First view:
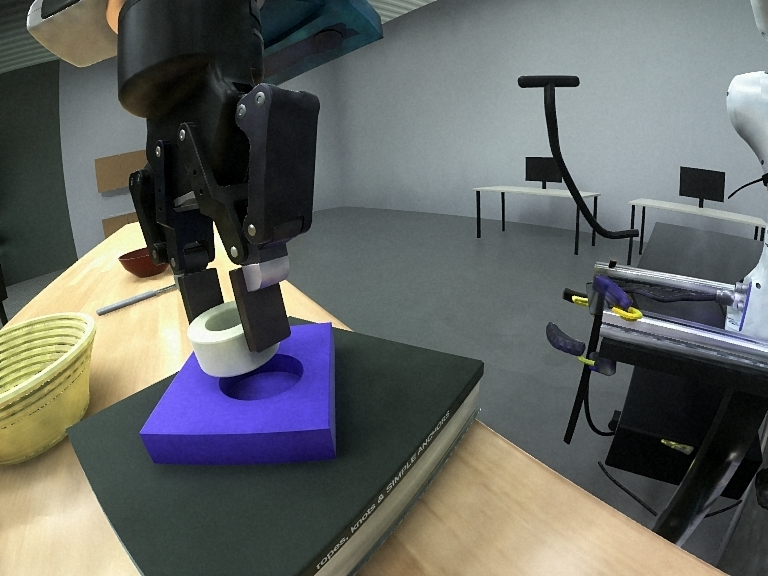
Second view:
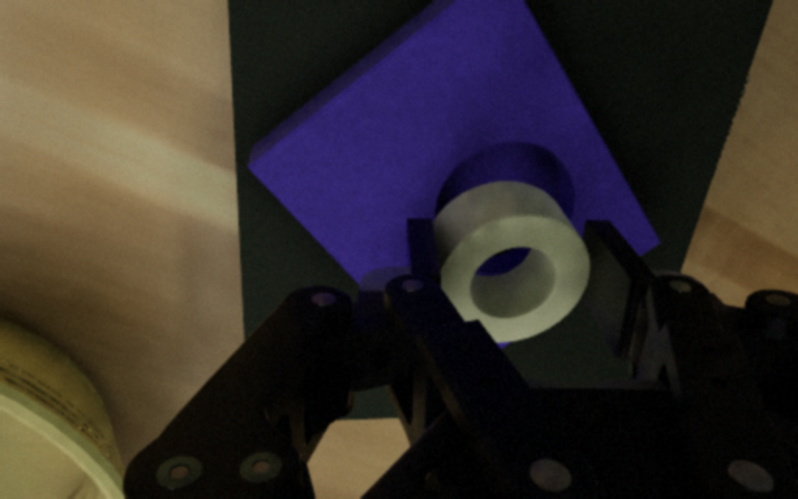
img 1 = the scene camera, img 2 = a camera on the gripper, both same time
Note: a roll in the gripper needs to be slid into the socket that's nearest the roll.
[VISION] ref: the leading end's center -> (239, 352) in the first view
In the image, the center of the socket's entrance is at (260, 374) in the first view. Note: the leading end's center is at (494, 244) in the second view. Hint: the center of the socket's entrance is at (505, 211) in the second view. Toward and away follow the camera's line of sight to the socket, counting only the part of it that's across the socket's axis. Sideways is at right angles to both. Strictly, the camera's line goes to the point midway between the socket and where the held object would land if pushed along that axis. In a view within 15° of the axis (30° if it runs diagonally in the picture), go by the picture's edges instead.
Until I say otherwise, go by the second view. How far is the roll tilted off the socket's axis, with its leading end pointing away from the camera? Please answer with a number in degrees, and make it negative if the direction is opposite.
-5

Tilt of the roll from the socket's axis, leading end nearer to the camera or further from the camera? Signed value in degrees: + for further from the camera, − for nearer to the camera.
-5

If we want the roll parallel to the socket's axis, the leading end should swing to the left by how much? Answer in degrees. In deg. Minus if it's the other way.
4

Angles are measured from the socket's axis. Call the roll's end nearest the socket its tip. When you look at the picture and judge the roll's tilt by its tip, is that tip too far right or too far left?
The tip is too far right.
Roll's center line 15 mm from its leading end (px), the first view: (230, 326)
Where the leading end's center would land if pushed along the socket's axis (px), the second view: (482, 225)
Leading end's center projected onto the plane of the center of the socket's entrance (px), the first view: (245, 375)
